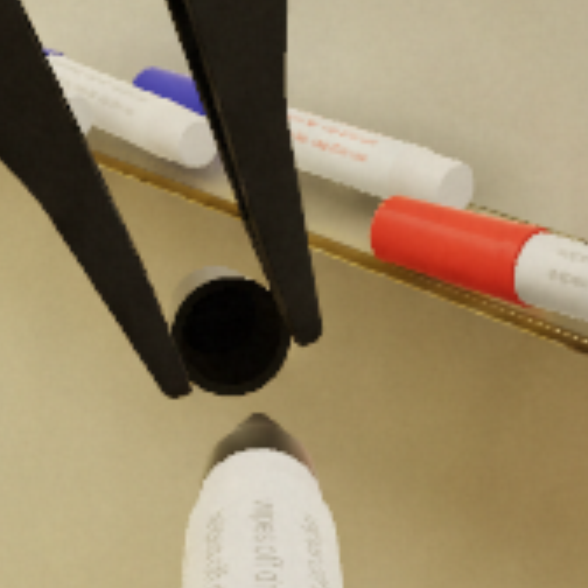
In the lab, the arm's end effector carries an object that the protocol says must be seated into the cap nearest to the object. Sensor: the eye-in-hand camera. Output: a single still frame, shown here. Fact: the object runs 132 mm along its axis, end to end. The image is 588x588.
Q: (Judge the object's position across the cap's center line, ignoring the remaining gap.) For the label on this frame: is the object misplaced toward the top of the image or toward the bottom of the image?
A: Bottom

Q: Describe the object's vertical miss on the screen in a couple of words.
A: Too far down

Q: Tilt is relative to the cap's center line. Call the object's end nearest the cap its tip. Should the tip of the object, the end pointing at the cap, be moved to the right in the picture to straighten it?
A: No

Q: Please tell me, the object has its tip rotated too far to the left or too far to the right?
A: Too far to the right.

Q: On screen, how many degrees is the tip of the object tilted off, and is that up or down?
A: 11°, up

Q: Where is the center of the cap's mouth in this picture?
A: (230, 336)

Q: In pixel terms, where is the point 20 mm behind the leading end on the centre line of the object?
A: (259, 483)

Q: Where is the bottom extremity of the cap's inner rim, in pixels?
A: (230, 385)

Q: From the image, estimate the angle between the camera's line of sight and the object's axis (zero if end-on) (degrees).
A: 20 degrees

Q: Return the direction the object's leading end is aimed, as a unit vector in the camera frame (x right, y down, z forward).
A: [0.00, -0.26, 0.97]

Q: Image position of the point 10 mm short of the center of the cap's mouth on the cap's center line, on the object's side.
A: (235, 344)

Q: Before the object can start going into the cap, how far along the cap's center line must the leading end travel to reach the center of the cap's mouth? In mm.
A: Can't tell exactly from nearly end-on: probably 14 to 39 mm. A look from the side would help.

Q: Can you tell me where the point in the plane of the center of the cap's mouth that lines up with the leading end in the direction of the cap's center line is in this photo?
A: (236, 383)

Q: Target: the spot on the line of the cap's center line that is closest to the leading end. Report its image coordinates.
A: (251, 367)
